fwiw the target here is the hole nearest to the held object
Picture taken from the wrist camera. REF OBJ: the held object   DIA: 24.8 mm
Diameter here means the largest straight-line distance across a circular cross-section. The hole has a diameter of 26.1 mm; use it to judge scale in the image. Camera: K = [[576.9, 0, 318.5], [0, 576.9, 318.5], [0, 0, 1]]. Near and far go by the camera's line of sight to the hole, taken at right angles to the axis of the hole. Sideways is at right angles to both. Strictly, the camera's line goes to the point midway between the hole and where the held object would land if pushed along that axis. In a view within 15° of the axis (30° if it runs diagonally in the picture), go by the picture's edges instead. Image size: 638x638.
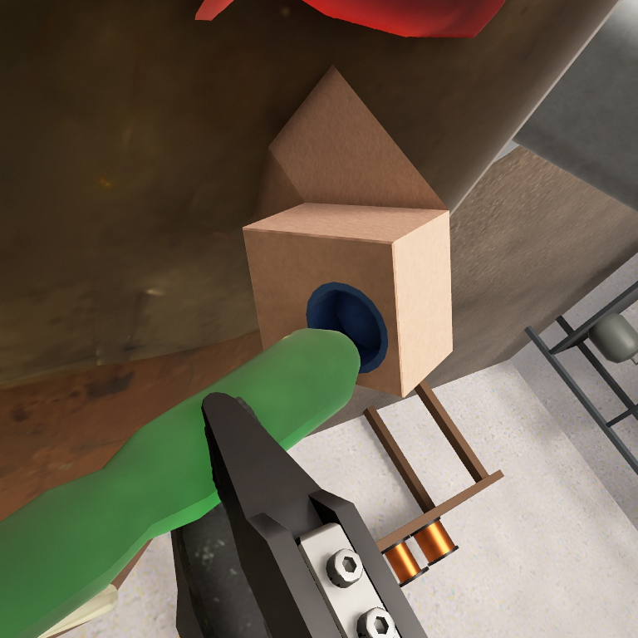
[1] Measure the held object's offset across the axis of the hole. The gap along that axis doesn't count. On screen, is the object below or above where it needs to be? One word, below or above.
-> below
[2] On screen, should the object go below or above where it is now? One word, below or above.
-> above
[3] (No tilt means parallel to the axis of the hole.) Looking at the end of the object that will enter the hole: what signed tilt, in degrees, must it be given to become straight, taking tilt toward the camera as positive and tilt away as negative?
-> 6°
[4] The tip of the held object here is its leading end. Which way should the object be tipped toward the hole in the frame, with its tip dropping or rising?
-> rising
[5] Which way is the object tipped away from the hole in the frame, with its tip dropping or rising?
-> dropping
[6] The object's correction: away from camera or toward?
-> Away from the camera.
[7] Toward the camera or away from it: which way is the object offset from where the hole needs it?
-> Toward
